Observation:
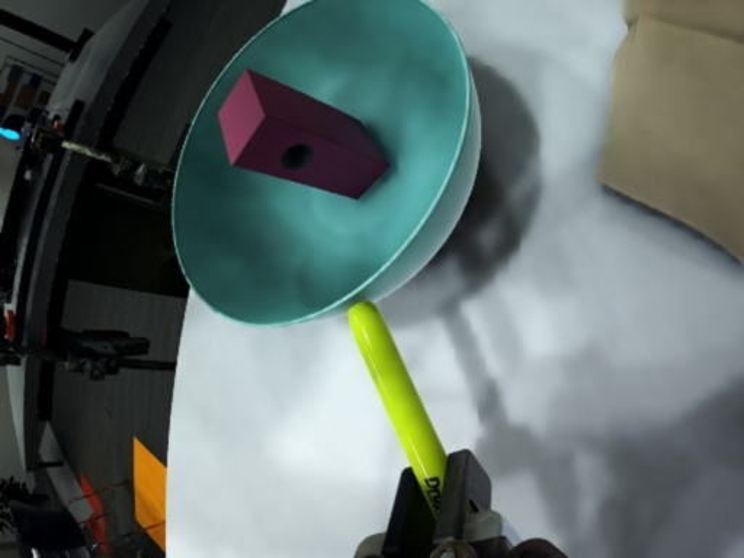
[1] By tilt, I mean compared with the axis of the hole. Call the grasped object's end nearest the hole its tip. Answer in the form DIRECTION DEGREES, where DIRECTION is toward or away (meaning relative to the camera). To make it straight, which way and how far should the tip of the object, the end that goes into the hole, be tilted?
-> away 8
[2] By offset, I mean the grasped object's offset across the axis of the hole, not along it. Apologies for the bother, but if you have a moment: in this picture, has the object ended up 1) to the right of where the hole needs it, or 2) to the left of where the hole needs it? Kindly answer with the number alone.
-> 2
